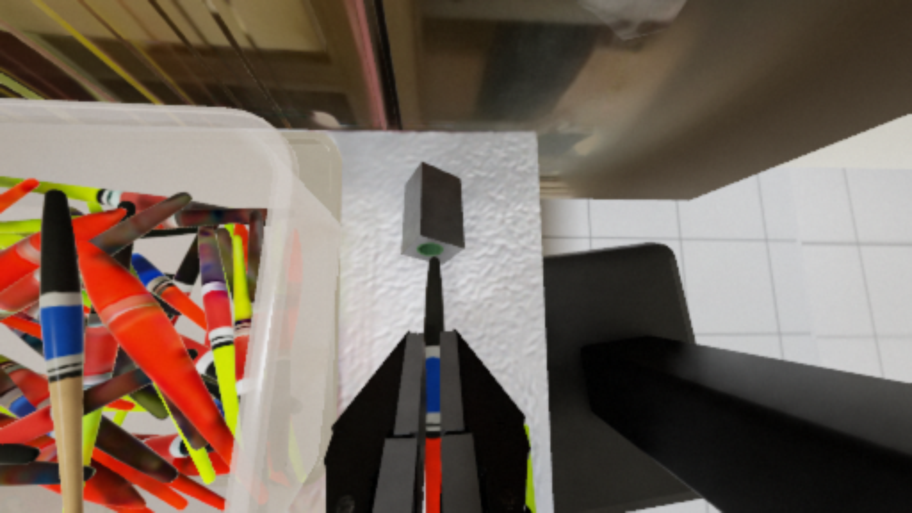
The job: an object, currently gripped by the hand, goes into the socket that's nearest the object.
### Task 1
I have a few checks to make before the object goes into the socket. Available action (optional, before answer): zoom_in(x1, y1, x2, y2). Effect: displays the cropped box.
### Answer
zoom_in(360, 190, 540, 370)
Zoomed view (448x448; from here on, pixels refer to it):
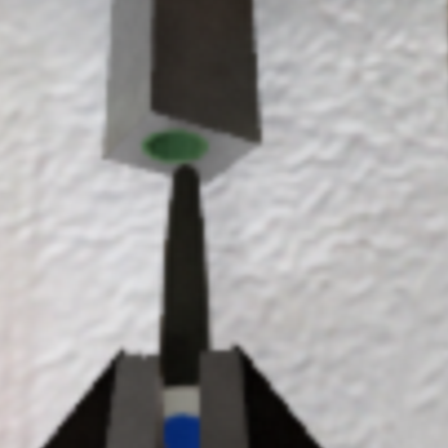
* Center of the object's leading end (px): (185, 168)
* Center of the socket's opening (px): (174, 147)
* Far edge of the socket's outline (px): (175, 160)
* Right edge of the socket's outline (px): (202, 147)
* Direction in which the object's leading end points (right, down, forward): [-0.04, -0.88, 0.47]
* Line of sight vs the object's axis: 62°
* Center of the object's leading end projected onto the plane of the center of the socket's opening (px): (185, 149)
